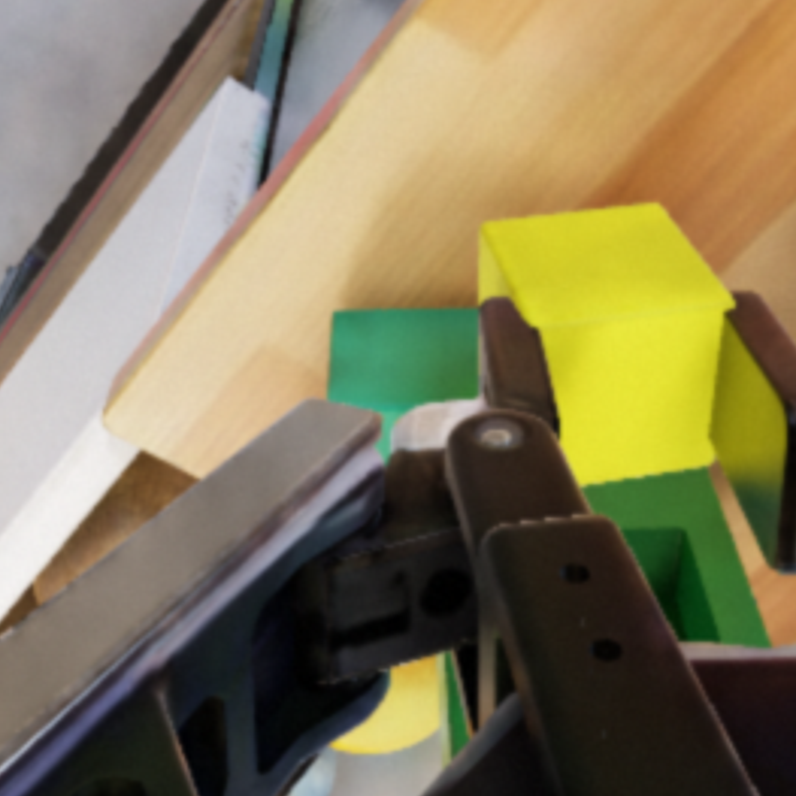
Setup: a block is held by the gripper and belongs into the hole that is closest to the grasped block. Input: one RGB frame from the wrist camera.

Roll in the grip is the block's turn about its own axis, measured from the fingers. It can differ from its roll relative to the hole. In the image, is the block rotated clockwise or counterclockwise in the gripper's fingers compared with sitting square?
counterclockwise
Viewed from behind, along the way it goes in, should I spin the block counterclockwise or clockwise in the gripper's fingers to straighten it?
clockwise
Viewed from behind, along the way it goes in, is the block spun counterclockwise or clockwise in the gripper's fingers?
counterclockwise
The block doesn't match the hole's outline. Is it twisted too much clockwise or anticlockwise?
anticlockwise
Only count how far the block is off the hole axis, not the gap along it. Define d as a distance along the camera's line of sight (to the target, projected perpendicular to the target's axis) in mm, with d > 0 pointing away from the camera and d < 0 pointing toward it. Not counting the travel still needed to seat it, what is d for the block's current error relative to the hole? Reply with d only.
-6.4
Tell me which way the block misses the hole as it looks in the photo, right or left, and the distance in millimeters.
Left, 7.7 millimeters
